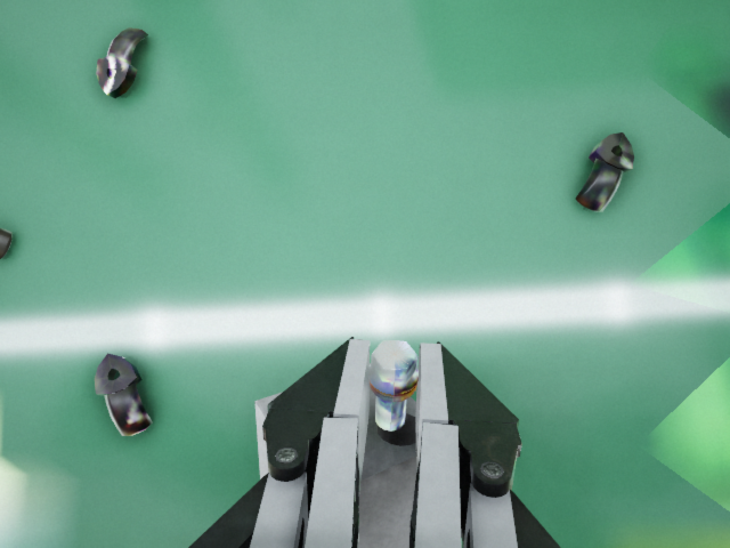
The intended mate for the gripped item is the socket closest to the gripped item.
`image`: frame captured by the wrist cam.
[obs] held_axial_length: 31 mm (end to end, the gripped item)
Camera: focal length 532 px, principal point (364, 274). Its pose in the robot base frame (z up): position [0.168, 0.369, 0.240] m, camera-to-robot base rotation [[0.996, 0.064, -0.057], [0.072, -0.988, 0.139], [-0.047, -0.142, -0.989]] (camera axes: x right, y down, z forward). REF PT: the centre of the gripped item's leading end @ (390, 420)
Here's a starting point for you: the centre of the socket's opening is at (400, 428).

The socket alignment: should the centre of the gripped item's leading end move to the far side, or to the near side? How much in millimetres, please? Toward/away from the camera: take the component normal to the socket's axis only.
near side, 1.7 mm
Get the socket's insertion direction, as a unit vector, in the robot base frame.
[0.00, -0.83, -0.55]
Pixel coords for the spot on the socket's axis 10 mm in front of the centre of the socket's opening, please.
(402, 403)
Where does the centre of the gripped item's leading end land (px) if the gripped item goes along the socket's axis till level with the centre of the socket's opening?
(389, 423)
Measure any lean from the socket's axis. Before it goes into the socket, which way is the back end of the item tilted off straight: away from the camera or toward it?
The back end is tilted 13° toward the camera.
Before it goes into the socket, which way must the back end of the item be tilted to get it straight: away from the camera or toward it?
The back end must be tilted 13° away from the camera.
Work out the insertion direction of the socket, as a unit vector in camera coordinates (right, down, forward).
[-0.03, 0.90, 0.43]
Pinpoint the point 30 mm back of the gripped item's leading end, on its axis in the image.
(394, 356)
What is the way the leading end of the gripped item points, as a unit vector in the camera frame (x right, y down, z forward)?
[-0.01, 0.78, 0.62]
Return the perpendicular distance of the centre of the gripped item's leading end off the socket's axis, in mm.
3.9 mm
